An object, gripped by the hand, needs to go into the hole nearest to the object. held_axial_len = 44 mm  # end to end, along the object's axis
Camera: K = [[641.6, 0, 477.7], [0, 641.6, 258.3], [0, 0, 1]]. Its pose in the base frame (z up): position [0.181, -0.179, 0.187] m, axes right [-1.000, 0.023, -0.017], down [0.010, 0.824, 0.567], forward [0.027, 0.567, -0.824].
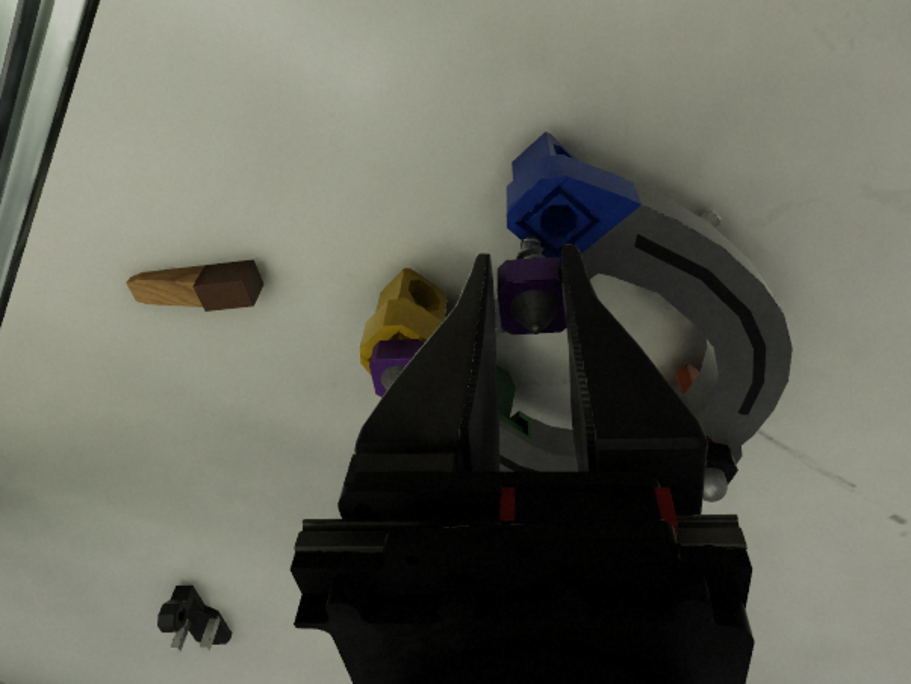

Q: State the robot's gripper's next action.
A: Swing the object's rear end 2.2° toward the viewer, pivoting on its leading end. Shift the object 10.2 mm to the right and 5.0 mm toward the viewer. Then slide it straight in.

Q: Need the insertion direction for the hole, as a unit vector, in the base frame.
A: [0.00, 0.00, -1.00]

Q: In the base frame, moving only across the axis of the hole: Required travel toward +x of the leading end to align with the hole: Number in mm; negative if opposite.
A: -9.4

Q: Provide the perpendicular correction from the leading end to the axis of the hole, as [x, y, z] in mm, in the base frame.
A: [-9.4, -6.4, 0.0]

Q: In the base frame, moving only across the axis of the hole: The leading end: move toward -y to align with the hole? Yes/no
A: Yes
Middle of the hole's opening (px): (558, 222)
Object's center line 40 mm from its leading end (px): (535, 321)
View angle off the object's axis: 35.4°
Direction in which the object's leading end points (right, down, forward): [0.03, -0.60, 0.80]
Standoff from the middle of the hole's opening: 1.7 mm
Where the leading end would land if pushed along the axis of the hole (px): (530, 238)
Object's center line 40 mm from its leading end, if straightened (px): (537, 317)
